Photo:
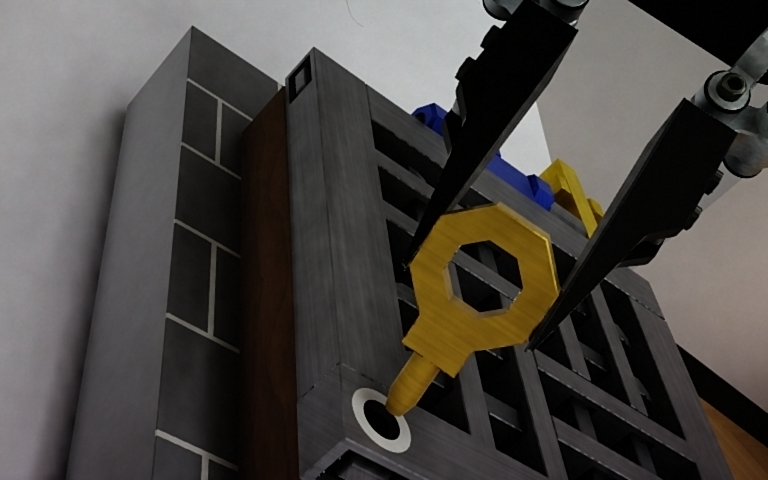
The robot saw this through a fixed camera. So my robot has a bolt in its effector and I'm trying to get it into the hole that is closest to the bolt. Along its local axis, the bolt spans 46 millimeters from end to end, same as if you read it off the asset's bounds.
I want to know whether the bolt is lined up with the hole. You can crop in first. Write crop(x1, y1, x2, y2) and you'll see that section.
crop(330, 270, 530, 470)
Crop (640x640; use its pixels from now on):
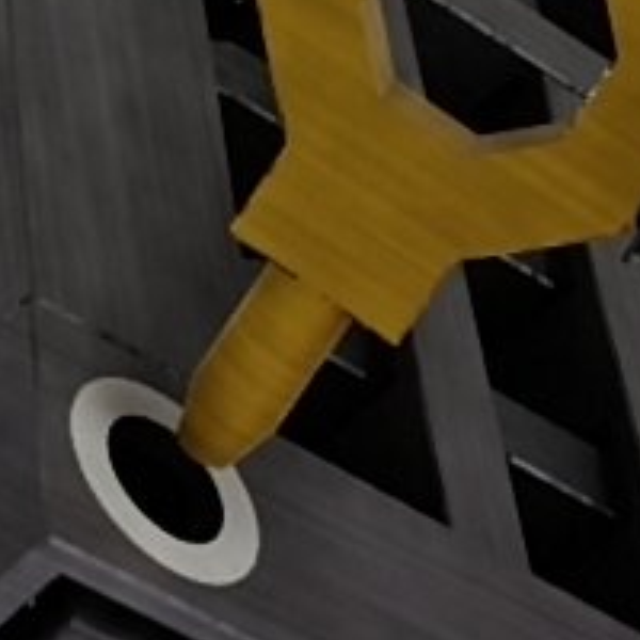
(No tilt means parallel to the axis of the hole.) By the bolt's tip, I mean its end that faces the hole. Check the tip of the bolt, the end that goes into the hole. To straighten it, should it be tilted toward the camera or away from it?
Away from it
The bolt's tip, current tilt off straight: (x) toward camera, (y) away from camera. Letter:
x
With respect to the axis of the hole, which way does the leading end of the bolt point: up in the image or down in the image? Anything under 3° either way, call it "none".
down
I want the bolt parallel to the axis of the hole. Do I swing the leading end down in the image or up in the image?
up
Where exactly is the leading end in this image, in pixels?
(200, 452)
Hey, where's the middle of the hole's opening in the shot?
(165, 479)
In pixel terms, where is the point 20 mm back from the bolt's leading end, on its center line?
(378, 191)
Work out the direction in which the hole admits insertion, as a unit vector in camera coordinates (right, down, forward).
[-0.65, 0.63, 0.42]
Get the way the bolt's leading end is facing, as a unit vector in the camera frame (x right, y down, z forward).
[-0.53, 0.81, 0.26]
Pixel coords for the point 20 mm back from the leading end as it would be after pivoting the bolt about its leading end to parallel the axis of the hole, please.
(424, 257)
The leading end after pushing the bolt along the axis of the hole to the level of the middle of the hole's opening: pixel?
(168, 480)
